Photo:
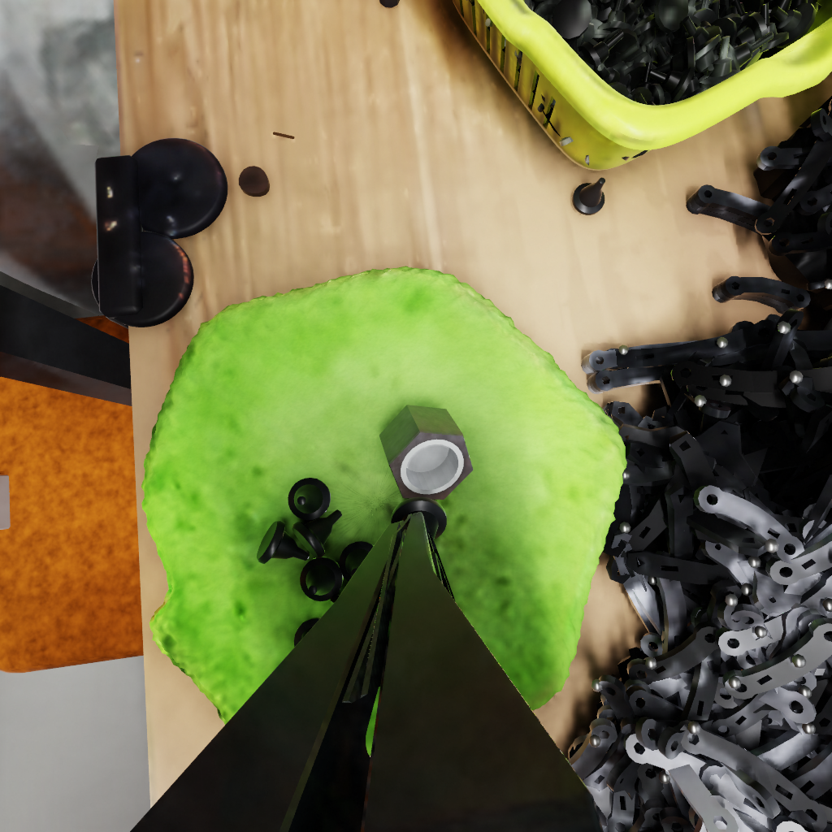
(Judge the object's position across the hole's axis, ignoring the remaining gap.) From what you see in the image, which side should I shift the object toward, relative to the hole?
The right

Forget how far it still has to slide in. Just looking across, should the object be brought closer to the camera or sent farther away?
closer

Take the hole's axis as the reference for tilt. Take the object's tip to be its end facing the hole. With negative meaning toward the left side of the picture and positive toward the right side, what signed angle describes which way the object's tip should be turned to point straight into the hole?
-10°

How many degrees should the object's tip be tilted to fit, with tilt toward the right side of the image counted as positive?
-10°

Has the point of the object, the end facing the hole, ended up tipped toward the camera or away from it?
Away from it

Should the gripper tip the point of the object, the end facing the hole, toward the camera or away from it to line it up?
Toward the camera

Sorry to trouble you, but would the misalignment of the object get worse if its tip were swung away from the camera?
Yes
